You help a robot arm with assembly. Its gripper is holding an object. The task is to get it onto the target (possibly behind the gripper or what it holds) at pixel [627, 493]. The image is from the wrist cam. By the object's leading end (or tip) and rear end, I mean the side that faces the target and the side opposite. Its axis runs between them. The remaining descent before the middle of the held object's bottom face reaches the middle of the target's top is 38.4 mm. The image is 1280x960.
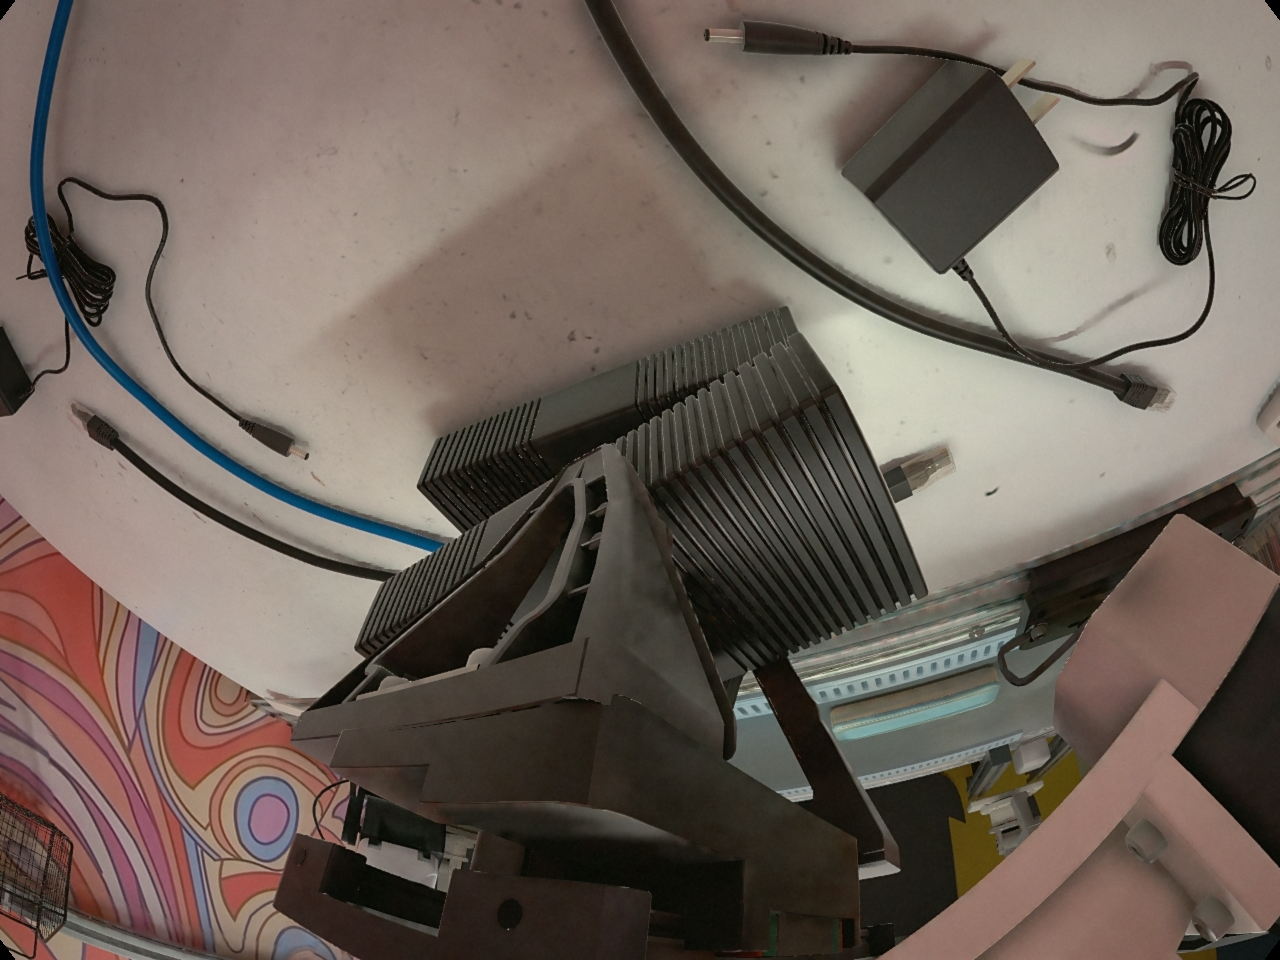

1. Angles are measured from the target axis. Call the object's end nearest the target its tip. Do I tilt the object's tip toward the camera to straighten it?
Yes.
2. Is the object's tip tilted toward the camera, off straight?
No.
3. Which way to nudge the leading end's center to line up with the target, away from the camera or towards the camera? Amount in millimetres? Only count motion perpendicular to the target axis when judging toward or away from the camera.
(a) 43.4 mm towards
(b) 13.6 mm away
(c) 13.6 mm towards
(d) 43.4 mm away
b
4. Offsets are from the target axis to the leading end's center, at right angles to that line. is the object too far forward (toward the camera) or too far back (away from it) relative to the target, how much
too far forward, 13.6 mm
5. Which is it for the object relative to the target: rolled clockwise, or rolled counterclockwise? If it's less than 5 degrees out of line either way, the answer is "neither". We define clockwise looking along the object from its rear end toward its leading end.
Counterclockwise
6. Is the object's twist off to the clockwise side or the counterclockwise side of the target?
counterclockwise
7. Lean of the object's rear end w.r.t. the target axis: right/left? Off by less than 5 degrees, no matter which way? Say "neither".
neither
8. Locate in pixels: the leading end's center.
[622, 562]
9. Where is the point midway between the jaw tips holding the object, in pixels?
[676, 553]
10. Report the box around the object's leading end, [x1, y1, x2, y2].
[380, 328, 896, 688]
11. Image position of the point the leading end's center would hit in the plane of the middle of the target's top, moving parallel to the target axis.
[628, 464]
